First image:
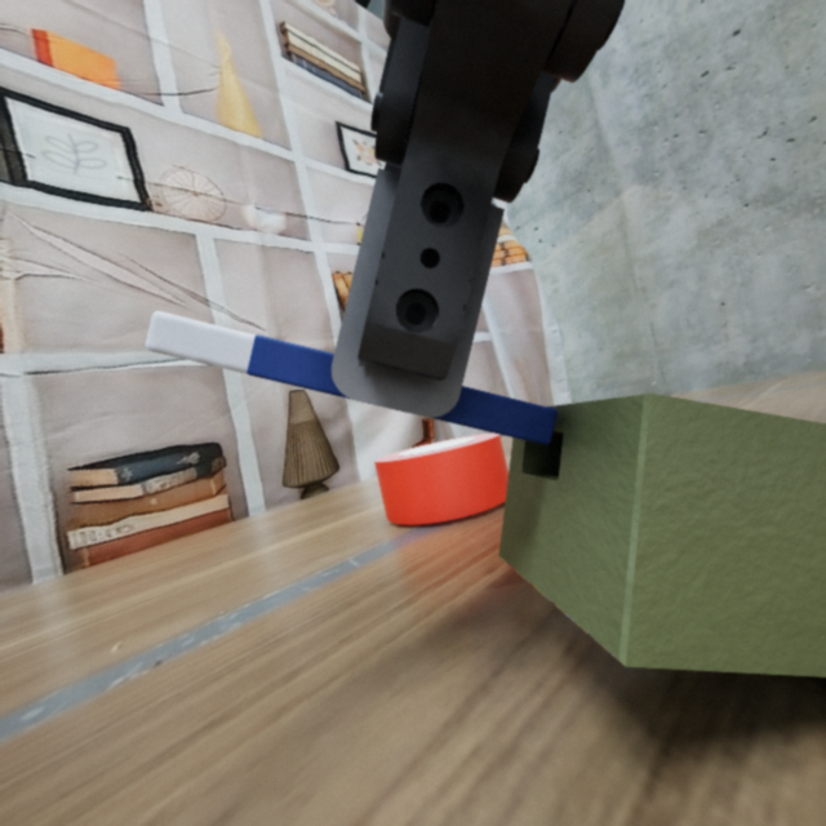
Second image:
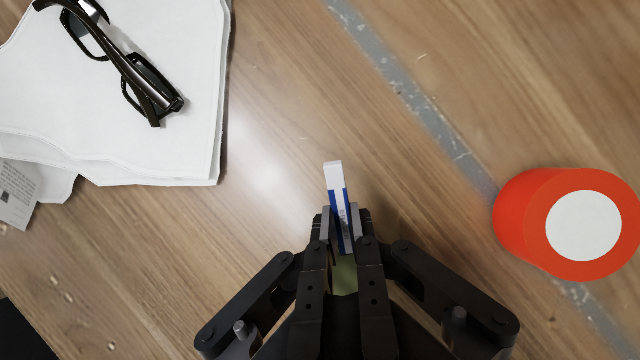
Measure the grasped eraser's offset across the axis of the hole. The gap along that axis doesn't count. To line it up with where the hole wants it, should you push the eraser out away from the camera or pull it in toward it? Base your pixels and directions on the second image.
Push out
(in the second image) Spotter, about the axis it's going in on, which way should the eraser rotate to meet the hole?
Counterclockwise
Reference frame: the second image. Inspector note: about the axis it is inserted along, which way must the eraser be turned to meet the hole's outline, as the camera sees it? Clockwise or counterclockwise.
counterclockwise
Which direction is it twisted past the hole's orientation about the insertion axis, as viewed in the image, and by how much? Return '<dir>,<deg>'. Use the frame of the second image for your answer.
clockwise,5
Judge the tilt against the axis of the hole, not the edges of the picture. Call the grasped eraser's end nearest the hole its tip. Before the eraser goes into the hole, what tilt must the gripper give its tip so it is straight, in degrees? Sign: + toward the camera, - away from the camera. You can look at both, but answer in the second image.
+5°
